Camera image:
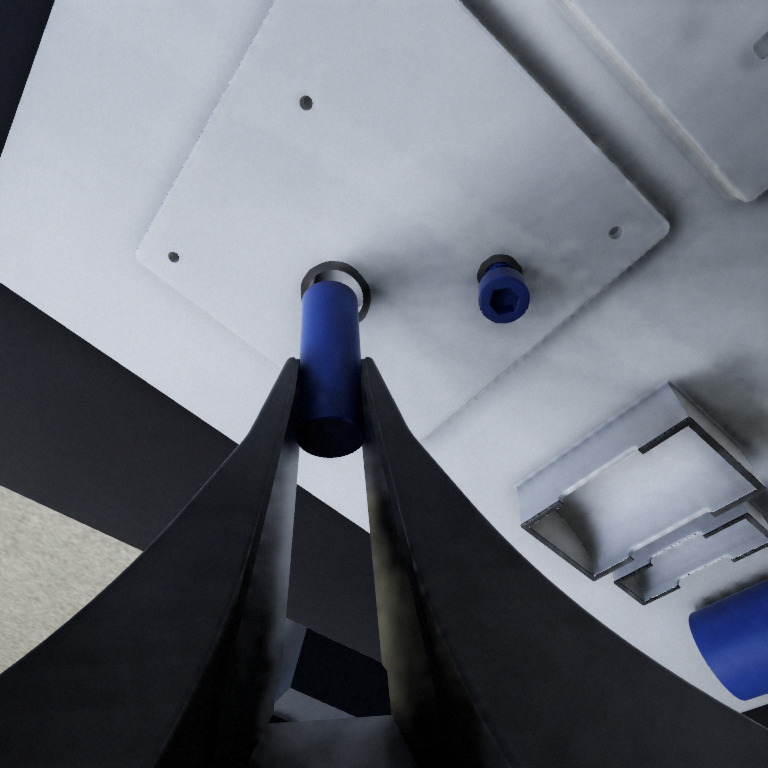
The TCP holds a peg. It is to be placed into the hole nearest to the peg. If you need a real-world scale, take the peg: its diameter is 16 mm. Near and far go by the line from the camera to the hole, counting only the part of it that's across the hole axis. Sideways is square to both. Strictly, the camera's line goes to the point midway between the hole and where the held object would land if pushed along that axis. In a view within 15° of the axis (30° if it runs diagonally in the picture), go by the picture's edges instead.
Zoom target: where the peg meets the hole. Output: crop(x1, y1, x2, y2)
crop(150, 190, 440, 480)
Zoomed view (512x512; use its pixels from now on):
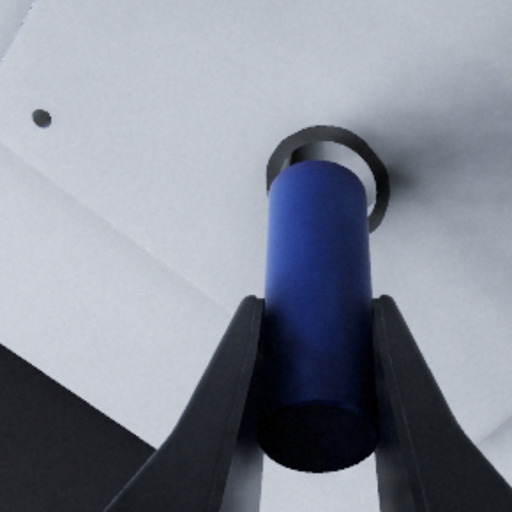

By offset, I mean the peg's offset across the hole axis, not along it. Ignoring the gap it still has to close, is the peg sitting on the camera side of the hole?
Yes

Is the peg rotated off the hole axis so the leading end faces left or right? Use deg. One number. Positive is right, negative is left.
-18

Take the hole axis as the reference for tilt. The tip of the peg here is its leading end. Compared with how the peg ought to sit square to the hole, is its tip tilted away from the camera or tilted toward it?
Toward it

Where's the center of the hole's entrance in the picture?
[327, 188]

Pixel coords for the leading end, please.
[317, 197]

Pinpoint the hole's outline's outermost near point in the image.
[350, 148]

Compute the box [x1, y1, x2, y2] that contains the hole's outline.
[279, 140, 376, 234]

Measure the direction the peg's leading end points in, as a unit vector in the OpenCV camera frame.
[-0.07, -0.75, 0.66]

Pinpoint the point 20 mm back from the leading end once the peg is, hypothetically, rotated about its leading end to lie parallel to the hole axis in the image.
[288, 250]

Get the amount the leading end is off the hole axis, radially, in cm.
0.16
